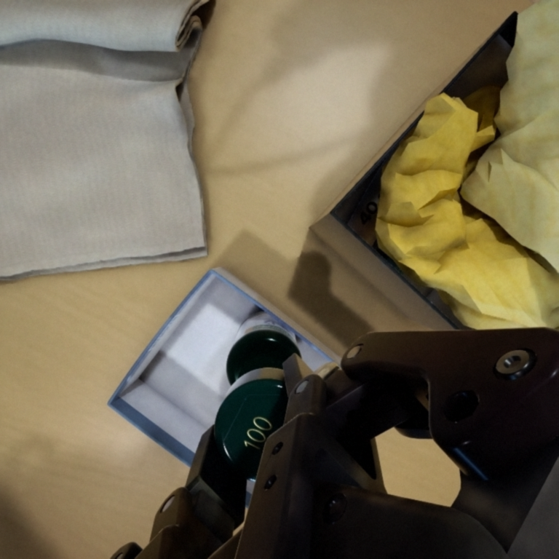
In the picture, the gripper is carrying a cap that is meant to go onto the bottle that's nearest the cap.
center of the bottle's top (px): (264,382)
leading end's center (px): (269,413)
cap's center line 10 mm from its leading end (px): (267,424)
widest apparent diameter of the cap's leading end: 94 px
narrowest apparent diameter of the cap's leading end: 92 px
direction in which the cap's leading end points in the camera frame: [0.02, -0.04, 1.00]
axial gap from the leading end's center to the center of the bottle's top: 58 mm
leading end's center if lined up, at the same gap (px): (262,431)
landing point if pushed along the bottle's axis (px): (269,369)
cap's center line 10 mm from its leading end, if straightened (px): (269,425)

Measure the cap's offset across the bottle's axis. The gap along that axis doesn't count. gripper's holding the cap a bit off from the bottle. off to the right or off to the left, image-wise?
to the right

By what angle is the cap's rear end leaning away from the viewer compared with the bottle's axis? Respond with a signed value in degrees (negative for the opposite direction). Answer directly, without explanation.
-2

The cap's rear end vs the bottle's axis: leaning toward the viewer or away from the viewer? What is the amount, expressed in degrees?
toward, 2°

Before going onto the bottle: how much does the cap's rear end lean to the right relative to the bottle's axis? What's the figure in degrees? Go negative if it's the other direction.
-3

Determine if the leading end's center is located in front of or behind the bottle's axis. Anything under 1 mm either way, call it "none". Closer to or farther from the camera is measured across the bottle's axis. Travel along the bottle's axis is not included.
in front

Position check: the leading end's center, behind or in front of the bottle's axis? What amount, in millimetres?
in front, 8 mm
